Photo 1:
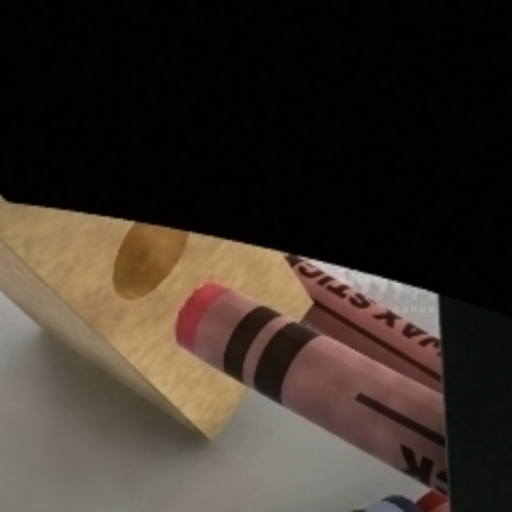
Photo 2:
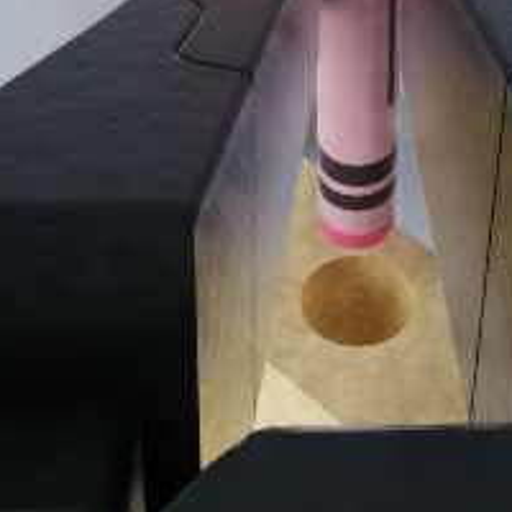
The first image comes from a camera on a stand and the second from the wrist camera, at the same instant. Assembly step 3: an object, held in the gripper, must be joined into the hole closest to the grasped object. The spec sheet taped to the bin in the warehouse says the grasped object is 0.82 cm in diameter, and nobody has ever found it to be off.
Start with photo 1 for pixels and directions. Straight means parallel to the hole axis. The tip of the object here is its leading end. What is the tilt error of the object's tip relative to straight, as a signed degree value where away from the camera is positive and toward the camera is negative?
+1.5°
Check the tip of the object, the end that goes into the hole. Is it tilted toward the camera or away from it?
Away from it
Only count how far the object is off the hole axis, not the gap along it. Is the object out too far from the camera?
Yes
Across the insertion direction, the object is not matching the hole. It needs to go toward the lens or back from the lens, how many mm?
Toward the lens, 2.8 mm.
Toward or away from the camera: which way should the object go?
Toward the camera
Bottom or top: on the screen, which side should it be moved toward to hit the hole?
top
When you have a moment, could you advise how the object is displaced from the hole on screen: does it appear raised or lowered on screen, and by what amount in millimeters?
Lowered, 3.6 mm
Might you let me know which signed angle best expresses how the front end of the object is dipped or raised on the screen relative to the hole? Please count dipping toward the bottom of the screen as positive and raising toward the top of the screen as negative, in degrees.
+2.9°
